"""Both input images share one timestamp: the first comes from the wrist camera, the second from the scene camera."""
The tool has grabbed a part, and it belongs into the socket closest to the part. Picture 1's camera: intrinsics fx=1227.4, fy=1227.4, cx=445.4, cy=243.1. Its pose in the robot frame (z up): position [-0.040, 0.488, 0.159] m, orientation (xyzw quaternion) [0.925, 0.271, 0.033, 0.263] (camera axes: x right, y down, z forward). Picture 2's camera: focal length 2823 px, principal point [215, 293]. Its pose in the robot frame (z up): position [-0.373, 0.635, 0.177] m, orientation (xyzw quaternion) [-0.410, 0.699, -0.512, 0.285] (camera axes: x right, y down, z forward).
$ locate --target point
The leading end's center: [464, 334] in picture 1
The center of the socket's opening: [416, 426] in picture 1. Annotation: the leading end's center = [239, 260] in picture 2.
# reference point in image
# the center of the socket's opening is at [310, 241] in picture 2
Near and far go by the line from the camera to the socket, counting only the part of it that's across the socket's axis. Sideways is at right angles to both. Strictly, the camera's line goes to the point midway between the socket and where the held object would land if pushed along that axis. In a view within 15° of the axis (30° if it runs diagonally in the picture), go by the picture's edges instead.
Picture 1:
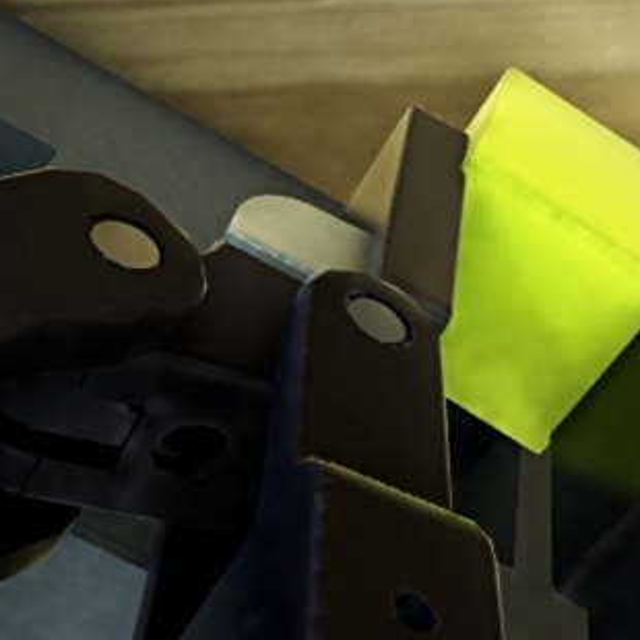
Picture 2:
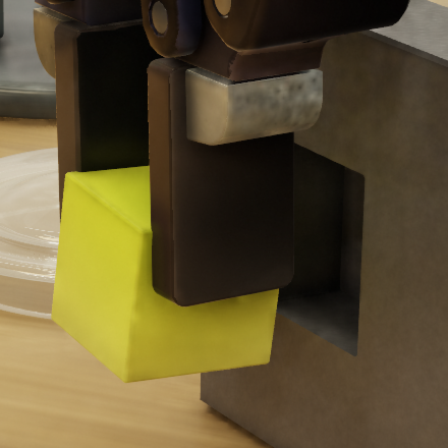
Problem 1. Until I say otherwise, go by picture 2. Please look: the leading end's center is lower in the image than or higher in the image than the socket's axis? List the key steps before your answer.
Leading end at [239, 260], socket at [310, 241]
Gap along the axis ≈ 14.8 mm
Pushed straight in, it lands at [317, 247]
Its miss has a component of 7.2 px down in the image
Scale that way ≈ 6.14 px/mm
Offset = 7.2 / 6.14 = 1.2 mm
Answer: lower
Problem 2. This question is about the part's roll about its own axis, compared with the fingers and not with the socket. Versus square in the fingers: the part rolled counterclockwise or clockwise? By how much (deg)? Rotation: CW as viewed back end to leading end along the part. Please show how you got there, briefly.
Across its leading end, its midline runs from [230, 332] to [248, 186]
Square in the fingers, that would run from [235, 336] to [243, 182]
So it's rolled about 7° clockwise
Answer: 7 degrees clockwise
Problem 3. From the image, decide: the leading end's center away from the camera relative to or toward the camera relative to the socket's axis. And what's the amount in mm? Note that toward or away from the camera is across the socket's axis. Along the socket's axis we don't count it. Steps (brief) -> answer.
Picture 2: leading end at [239, 260], socket at [310, 241]
Picture 1: leading end at [464, 334], socket at [416, 426]
Let g be the gap along the axis, d the offset away from picture 2's camera, and s the offset downward in picture 2
s ≈ 1.2 mm
In picture 2 it looks 11.7 mm out along the axis: 0.86 g + 0.51 d = 11.7
In picture 1 it looks -2.2 mm across the axis (right is positive): 0.79 d - 0.62 s = -2.2
Solving: g = 14.7 mm, d = -1.8 mm
Answer: 1.8 mm toward
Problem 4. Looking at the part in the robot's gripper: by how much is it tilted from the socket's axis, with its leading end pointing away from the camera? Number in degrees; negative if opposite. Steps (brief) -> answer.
If it were straight, the part would be seen about 61° from end-on
It's seen about 59° from end-on
Its back end leans 61 - 59 = 2° toward the camera, so its leading end points away from the camera
Answer: 2
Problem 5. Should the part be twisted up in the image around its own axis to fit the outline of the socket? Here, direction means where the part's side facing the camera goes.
yes
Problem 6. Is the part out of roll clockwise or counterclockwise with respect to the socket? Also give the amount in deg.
6 degrees clockwise
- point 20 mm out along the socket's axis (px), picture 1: [503, 314]
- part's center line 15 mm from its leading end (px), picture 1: [533, 245]
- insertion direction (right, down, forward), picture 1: [-0.52, 0.71, 0.47]
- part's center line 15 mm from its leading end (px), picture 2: [158, 269]
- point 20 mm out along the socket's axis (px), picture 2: [204, 258]
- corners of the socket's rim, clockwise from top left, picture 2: [265, 129], [365, 175], [357, 357], [260, 303]
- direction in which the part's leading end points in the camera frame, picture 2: [0.86, -0.10, 0.50]
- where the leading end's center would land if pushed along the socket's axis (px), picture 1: [401, 415]
